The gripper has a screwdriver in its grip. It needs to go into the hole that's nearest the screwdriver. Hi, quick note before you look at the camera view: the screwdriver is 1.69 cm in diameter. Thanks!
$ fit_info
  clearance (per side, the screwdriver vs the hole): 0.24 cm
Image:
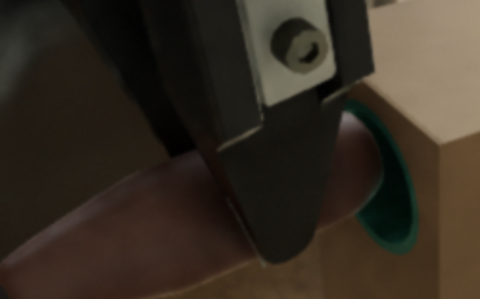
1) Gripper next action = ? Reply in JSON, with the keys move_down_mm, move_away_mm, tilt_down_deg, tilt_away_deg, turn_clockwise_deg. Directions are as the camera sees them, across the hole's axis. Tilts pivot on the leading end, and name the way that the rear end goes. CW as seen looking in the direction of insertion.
{"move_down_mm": 4.6, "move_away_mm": 4.0, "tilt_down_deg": -4, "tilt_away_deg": 3, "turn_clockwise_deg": 0}
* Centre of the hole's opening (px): (372, 178)
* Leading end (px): (363, 149)
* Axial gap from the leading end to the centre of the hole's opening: 1.5 mm
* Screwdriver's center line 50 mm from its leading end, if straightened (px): (3, 266)
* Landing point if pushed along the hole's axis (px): (372, 146)
